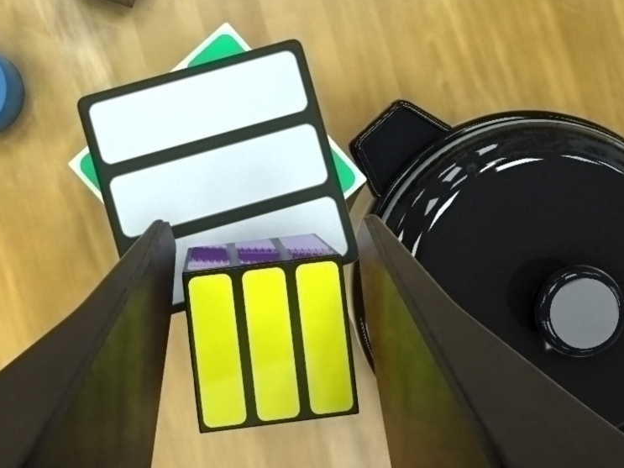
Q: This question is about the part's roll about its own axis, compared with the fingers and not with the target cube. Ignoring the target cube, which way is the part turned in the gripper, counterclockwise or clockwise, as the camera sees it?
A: It's turned counterclockwise in the gripper.

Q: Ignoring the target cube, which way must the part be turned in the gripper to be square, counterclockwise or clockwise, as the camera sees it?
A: It must be turned clockwise in the gripper.

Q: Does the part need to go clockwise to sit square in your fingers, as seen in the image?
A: Yes

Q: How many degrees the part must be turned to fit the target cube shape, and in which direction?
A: 9° counterclockwise

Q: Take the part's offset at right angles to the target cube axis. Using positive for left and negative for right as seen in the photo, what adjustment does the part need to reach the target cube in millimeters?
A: +9 mm

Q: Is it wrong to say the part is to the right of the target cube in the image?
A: No

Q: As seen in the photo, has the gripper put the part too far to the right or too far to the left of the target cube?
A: It has put it too far to the right.

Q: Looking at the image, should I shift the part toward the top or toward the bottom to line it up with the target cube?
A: Shift it toward the top of the image.

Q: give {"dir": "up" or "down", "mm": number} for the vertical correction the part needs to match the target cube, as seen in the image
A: {"dir": "up", "mm": 27}

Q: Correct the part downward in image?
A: No
